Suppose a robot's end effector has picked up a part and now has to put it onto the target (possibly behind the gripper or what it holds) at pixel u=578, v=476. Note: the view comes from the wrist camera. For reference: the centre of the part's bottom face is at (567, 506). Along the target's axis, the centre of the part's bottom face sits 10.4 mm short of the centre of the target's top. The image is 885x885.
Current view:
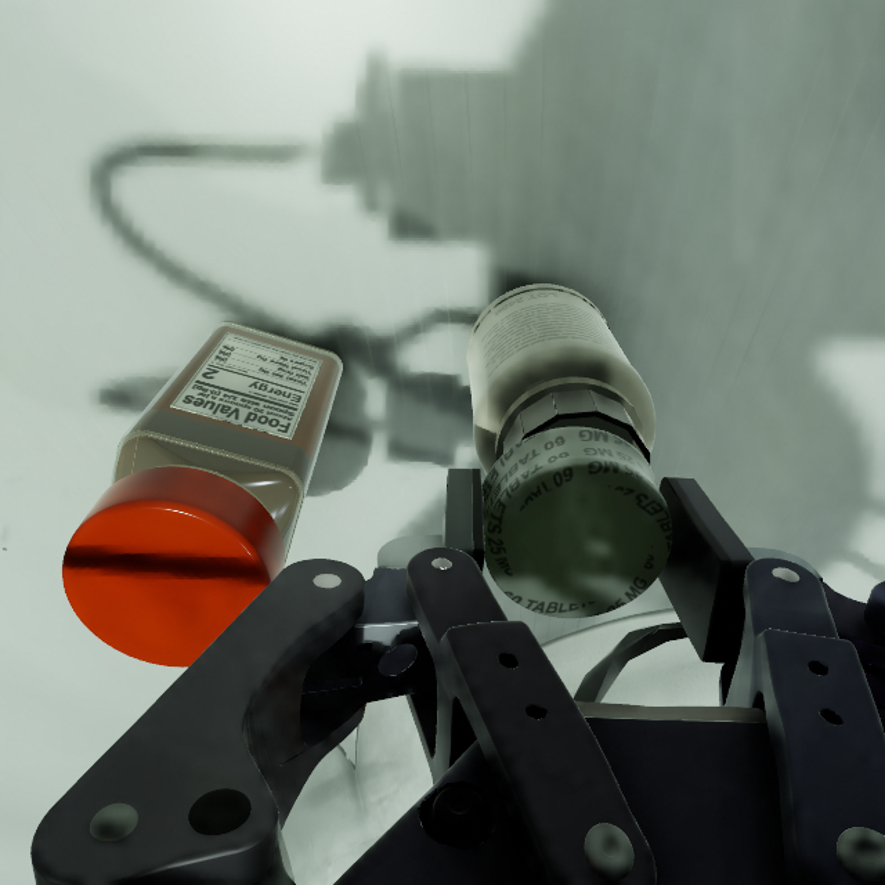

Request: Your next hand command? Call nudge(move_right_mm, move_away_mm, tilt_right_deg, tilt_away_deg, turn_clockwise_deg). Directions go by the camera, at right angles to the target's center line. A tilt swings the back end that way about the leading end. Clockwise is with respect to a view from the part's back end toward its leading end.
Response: nudge(4.3, -0.4, 1, 0, 0)

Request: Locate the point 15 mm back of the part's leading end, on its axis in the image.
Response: (578, 546)

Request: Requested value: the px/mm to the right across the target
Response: 4.4

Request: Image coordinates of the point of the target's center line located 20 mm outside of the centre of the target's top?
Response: (594, 524)

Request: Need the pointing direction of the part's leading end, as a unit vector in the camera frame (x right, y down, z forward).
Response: [0.00, -0.46, 0.89]

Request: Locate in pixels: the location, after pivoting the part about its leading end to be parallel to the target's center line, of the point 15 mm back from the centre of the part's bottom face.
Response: (579, 546)

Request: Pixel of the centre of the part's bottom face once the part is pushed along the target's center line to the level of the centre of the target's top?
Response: (561, 483)
